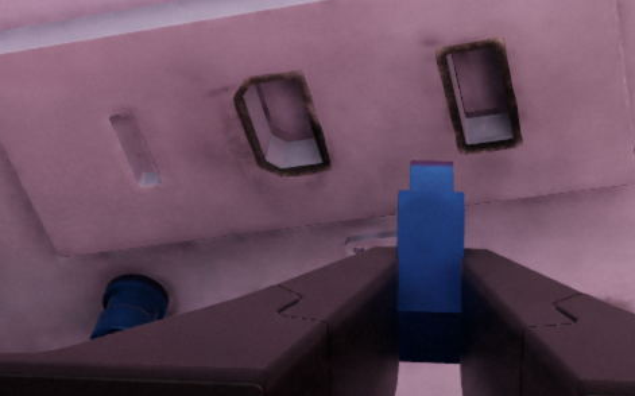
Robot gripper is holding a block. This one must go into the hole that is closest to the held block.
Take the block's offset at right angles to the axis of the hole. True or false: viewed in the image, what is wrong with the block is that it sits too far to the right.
False

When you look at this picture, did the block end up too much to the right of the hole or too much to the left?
left

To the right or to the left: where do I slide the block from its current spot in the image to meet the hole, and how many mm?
To the right, 8.5 mm

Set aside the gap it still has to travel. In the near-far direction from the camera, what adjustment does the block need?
Move it nearer the camera.

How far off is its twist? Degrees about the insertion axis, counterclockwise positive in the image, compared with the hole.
-11.5

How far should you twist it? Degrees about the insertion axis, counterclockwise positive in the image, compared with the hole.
+11.5

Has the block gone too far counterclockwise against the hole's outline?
No
